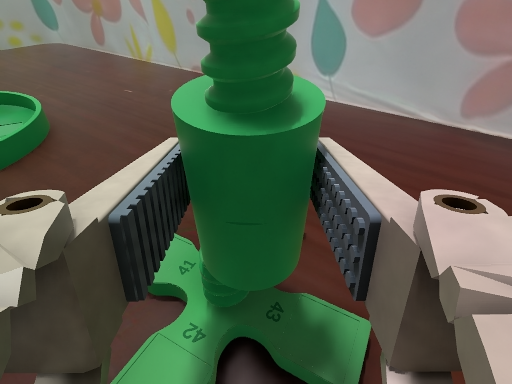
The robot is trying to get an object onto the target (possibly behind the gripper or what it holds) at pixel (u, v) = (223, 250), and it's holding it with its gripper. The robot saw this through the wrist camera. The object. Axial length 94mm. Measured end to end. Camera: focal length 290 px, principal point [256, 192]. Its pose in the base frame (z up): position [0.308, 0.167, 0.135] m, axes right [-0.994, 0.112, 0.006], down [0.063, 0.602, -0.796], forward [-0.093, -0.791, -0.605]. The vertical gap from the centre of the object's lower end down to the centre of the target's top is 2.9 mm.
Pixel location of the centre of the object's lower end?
[251, 245]
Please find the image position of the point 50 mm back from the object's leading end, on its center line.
[249, 147]
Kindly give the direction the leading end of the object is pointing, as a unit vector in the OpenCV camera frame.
[0.00, 0.74, 0.67]
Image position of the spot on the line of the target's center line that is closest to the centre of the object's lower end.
[223, 246]
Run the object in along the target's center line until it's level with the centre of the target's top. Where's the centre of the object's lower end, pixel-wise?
[251, 250]
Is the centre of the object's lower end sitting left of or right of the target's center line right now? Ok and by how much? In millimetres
right, 12.0 mm
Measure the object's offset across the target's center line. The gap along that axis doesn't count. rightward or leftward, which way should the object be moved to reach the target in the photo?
leftward
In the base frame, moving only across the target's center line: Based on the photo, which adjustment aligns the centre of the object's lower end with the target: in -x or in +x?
+x
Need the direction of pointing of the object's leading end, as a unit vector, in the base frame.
[-0.02, -0.08, -1.00]
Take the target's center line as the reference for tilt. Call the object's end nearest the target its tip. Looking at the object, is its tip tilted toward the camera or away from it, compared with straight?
away
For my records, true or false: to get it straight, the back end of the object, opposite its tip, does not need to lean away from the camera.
False
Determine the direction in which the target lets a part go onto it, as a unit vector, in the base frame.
[0.00, 0.00, -1.00]
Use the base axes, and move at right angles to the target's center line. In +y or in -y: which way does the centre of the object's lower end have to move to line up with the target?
-y
